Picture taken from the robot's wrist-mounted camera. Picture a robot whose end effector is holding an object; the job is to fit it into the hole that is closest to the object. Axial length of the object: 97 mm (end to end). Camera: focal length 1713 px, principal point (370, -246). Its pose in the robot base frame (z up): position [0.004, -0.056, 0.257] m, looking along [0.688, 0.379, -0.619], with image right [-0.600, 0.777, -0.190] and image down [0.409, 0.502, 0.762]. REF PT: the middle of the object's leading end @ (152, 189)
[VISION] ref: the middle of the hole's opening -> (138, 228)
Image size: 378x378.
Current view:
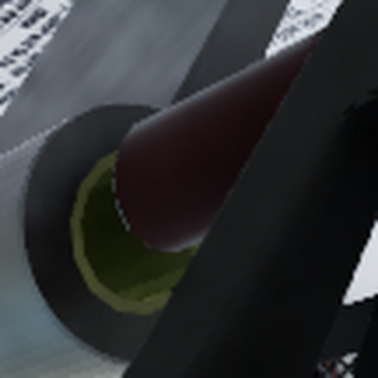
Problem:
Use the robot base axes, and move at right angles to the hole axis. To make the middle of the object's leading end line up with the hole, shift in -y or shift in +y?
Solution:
+y

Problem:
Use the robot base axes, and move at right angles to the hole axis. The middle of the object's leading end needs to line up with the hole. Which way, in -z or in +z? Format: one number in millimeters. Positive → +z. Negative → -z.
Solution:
2
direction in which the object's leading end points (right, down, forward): [-0.70, 0.44, 0.56]

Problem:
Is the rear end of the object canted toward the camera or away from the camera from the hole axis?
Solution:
away

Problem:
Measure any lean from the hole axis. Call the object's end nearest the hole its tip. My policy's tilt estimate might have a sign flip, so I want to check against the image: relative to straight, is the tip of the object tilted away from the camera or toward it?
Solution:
The tip is tilted toward the camera.

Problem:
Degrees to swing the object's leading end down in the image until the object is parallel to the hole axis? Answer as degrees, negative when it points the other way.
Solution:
-1
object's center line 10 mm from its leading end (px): (228, 153)
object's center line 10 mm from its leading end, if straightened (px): (215, 160)

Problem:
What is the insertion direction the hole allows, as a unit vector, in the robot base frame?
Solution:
[1.00, 0.00, 0.00]
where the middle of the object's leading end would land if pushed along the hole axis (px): (129, 199)
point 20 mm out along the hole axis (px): (267, 173)

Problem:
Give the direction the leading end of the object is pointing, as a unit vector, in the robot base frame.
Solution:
[0.99, -0.11, 0.12]
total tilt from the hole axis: 9 deg
